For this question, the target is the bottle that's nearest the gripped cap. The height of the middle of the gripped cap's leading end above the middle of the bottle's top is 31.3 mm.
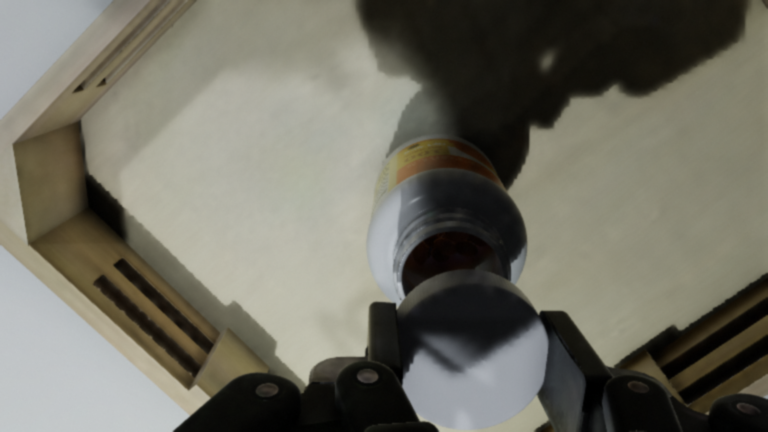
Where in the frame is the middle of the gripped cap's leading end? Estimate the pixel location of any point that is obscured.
(464, 340)
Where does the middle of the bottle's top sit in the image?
(452, 279)
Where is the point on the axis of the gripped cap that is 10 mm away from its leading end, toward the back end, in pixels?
(470, 358)
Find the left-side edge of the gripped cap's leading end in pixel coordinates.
(389, 355)
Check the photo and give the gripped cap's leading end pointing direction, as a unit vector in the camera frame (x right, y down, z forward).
[-0.02, -0.25, 0.97]
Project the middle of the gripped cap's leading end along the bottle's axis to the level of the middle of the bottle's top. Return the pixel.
(454, 291)
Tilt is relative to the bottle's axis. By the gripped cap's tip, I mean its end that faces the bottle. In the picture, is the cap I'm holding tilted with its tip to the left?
Yes
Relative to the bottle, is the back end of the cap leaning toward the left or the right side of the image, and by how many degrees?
Toward the right side, 3 degrees
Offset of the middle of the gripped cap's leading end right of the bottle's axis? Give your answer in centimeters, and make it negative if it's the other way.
0.00
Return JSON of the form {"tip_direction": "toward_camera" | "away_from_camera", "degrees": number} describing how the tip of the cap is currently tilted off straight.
{"tip_direction": "away_from_camera", "degrees": 3}
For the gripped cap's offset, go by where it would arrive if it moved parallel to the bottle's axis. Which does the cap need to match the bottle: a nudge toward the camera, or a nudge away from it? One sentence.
It needs a nudge toward the camera.
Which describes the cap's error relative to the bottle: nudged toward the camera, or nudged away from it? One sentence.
It's nudged away from the camera.
